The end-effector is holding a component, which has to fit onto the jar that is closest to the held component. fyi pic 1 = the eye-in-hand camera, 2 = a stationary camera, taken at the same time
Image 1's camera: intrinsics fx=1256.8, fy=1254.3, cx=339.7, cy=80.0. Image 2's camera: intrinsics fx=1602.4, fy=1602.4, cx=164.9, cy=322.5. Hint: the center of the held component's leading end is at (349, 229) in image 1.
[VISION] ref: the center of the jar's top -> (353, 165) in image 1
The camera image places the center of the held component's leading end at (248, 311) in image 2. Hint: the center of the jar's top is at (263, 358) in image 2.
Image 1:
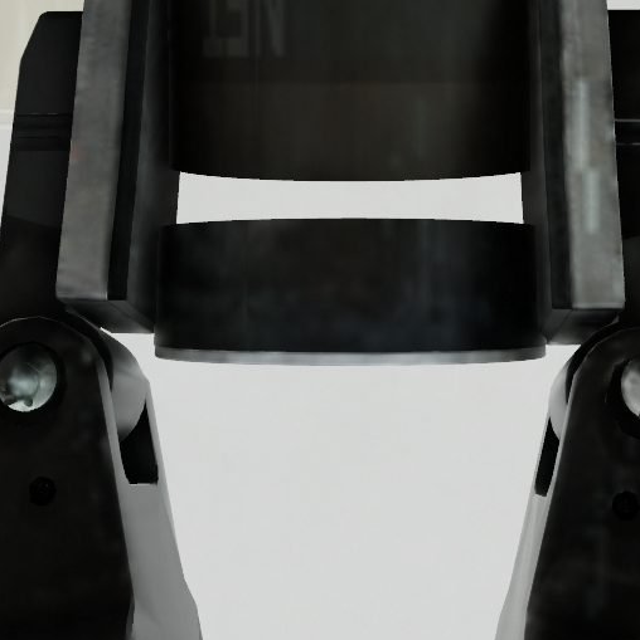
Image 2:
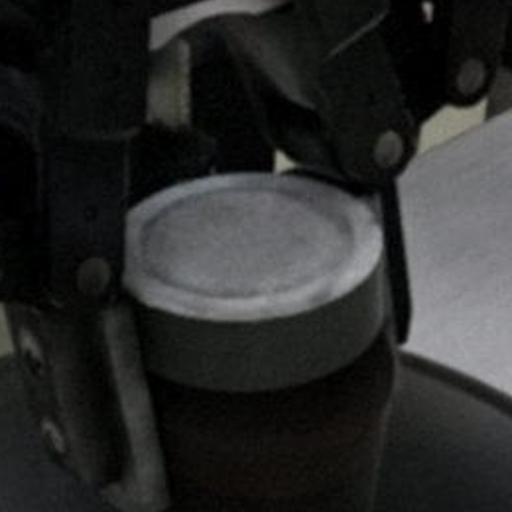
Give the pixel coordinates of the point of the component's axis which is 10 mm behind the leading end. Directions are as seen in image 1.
(349, 326)
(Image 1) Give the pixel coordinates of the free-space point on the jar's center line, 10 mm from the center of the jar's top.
(354, 256)
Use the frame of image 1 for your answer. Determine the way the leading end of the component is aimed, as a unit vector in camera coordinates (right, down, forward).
[0.00, -0.99, 0.17]
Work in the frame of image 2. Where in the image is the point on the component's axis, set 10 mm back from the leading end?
(245, 255)
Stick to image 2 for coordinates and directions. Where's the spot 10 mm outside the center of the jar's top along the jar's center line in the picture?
(267, 309)
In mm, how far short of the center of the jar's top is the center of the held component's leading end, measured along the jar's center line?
6.5 mm
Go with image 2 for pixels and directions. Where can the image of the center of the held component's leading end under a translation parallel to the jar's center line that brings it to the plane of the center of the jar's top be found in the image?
(245, 343)
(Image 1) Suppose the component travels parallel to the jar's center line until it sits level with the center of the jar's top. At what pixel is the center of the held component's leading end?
(349, 168)
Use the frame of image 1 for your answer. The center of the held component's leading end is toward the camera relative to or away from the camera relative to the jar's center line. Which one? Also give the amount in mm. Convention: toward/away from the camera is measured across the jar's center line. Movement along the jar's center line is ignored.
toward, 4.1 mm
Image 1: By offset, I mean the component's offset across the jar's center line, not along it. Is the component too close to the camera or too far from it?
Too close
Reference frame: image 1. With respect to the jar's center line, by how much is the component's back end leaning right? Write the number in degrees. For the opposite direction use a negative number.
0
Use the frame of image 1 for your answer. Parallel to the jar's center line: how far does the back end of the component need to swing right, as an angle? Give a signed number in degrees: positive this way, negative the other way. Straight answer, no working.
0
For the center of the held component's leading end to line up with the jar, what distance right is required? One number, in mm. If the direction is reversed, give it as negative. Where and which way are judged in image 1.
+0.5
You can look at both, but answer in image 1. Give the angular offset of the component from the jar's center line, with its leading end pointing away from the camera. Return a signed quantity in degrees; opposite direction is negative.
+10
